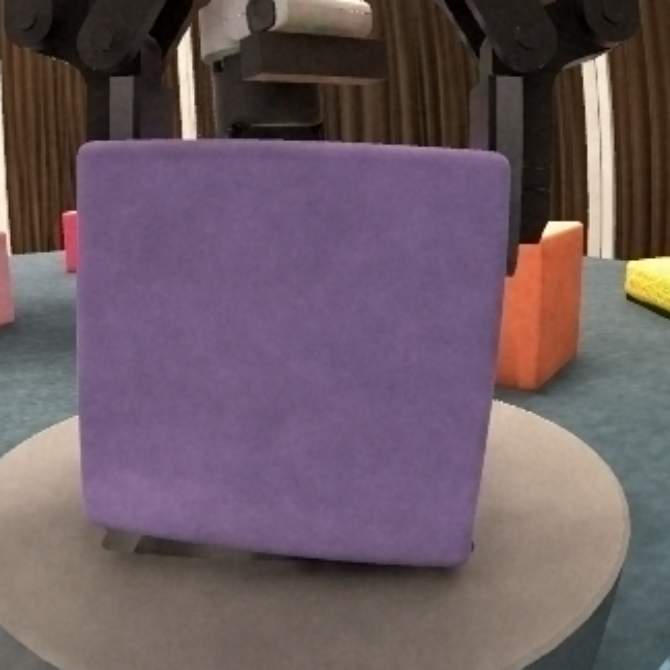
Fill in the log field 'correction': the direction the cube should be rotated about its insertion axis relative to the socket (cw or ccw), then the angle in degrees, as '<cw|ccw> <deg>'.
ccw 4.5

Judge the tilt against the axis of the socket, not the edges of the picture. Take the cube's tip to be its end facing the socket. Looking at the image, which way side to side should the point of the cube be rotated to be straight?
Right

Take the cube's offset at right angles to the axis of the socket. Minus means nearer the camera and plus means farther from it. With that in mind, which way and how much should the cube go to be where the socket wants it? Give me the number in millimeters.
+7.2 mm
